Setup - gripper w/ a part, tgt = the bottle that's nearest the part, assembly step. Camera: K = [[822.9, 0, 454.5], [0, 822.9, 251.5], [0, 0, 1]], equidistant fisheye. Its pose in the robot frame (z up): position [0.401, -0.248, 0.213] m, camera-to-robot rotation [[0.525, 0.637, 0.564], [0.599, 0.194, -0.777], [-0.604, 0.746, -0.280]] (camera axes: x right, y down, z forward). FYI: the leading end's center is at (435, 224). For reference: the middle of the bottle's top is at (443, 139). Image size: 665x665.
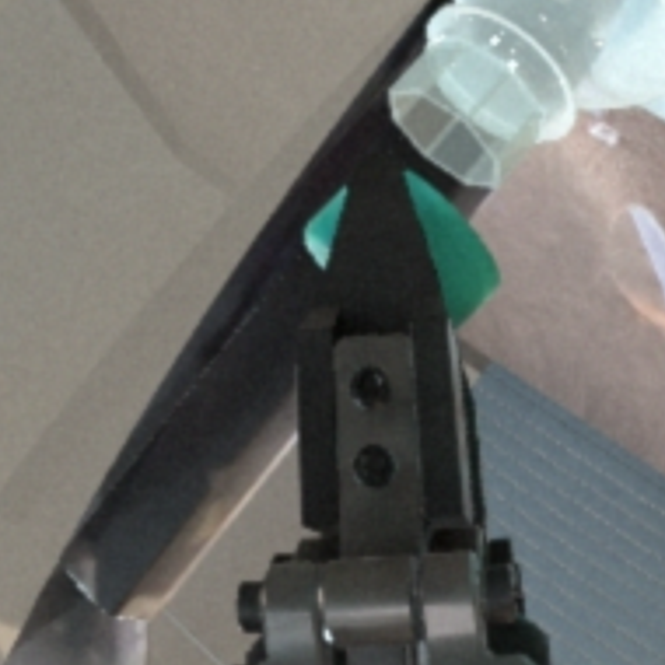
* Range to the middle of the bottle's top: 14.3 cm
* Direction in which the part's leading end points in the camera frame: [0.67, -0.69, 0.27]
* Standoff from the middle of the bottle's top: 11.7 mm
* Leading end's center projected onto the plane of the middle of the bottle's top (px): (475, 176)
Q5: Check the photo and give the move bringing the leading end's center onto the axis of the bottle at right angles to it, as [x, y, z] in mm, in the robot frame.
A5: [-9.0, -1.4, 0.0]
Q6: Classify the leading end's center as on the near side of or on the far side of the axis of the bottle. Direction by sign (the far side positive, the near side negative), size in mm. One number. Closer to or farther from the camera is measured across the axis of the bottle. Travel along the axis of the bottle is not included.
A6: 3.6
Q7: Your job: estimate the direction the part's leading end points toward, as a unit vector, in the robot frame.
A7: [0.06, 0.06, -1.00]
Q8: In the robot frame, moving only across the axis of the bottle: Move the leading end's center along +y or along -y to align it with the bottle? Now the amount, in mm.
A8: 1.4 mm -y
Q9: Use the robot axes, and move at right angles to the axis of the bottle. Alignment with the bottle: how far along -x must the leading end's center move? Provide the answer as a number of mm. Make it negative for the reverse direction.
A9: 9.0
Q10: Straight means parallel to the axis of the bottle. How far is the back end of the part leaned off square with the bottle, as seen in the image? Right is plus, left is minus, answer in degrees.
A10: -5°
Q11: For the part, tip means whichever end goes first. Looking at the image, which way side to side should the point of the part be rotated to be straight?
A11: Left
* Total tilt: 5 deg
